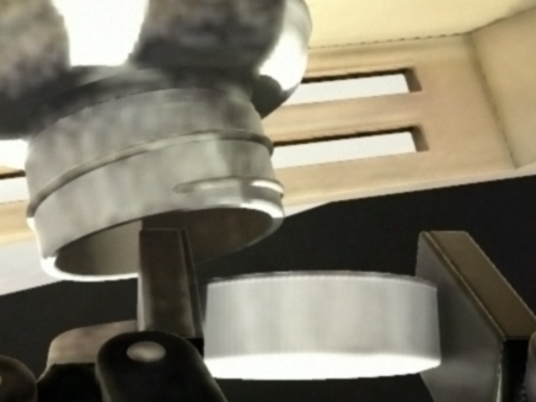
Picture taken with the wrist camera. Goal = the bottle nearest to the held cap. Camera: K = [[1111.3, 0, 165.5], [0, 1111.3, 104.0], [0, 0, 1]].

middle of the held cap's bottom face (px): (303, 292)
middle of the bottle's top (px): (164, 245)
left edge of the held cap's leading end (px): (171, 295)
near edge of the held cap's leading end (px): (304, 270)
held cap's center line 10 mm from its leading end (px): (306, 360)
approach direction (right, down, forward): [-0.20, -0.91, 0.36]
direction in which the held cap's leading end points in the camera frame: [-0.01, -0.95, 0.31]
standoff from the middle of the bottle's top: 8 mm
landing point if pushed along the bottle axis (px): (290, 242)
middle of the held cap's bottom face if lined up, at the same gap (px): (175, 299)

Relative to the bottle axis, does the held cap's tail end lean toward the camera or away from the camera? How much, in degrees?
away, 2°

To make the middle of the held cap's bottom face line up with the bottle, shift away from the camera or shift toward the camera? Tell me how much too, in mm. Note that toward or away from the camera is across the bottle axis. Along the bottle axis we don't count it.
toward, 16 mm

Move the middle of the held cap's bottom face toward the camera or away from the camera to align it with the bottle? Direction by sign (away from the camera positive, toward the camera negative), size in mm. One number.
-16

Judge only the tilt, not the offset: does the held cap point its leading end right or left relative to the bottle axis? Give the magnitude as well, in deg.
right, 12°

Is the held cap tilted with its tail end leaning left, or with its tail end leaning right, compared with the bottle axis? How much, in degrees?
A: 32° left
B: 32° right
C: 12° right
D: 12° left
D
